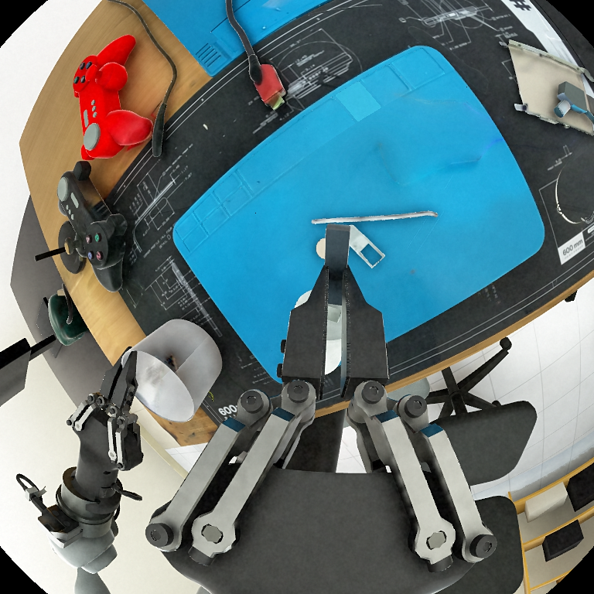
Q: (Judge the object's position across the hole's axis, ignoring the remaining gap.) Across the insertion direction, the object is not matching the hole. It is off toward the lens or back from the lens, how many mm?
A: Back from the lens, 3.6 mm.
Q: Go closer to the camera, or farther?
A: Closer.
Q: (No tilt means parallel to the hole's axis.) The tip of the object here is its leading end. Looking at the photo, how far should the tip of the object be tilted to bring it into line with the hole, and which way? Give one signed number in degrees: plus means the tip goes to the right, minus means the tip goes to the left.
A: -6.8°
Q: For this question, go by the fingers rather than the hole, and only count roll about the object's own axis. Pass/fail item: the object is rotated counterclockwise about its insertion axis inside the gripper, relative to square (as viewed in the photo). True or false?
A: False
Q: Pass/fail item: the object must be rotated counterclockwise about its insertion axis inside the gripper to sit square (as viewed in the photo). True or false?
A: True
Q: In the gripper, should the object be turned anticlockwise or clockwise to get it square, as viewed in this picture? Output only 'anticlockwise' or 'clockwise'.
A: anticlockwise
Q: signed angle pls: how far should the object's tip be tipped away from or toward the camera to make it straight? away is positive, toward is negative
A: -3.0°
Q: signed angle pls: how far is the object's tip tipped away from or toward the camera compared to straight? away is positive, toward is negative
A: +3.0°
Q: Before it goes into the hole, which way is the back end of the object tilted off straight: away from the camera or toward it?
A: The back end is tilted 3.0° toward the camera.
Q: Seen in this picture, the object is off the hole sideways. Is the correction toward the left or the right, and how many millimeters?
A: Toward the left, 1.9 mm
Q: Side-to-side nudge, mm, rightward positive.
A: -1.9 mm
